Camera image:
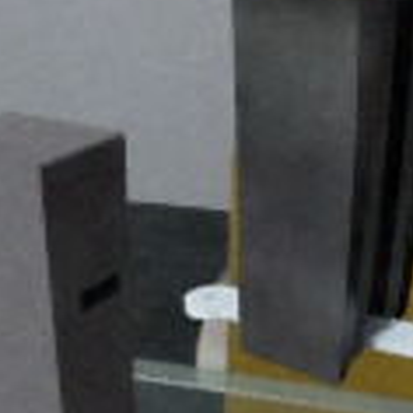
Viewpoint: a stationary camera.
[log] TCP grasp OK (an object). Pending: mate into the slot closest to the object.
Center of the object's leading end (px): (190, 297)
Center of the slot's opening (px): (100, 292)
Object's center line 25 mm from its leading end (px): (289, 315)
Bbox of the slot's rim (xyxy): [80, 271, 119, 313]
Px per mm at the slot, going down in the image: 4.1
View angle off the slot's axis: 53°
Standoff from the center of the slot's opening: 26.2 mm
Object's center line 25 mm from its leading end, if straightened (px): (289, 331)
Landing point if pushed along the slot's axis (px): (99, 268)
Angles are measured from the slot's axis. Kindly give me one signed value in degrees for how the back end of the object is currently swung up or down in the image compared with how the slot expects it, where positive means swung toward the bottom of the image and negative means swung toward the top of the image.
-7°
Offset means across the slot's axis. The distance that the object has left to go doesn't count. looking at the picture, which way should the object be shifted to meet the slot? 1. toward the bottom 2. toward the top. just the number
1
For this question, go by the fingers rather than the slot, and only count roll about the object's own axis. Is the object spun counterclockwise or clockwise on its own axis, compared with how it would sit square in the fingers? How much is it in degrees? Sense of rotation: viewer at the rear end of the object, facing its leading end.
Hard to tell from this view: somewhere between 11° clockwise and 18° counterclockwise. A closer look or another angle would help.
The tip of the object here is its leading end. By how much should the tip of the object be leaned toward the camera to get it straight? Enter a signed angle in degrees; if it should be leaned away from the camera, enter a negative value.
5°
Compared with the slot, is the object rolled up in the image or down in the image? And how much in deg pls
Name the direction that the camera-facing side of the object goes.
Unclear from this view: somewhere between 13° up and 16° down. A closer look or another angle would help.
